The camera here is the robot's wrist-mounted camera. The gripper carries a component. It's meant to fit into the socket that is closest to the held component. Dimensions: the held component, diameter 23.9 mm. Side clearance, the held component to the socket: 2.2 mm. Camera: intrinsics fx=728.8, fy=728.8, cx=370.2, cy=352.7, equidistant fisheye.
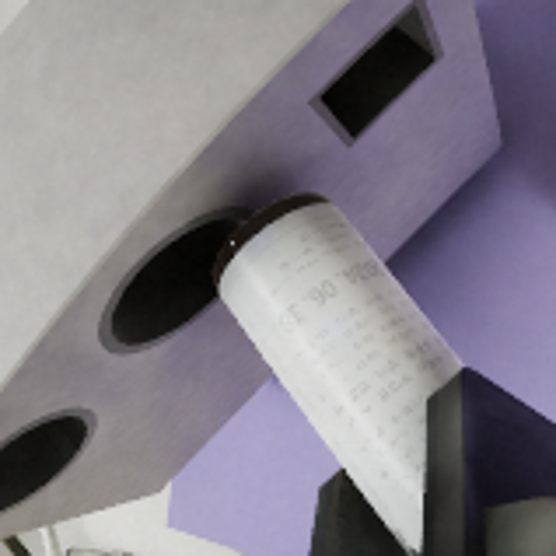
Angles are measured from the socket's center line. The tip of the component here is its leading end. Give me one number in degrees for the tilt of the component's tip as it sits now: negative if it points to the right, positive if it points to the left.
-6°

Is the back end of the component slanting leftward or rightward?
It slants leftward.

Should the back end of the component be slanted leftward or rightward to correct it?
It should be slanted rightward.

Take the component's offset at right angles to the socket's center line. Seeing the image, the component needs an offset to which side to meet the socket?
The left

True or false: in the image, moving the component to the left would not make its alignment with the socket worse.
True

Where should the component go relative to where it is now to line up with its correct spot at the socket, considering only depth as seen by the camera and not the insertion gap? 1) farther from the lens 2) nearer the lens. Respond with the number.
2

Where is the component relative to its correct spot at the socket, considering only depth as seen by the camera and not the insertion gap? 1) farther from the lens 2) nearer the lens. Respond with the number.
1

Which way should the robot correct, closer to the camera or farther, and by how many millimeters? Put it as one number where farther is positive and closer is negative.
-3 mm
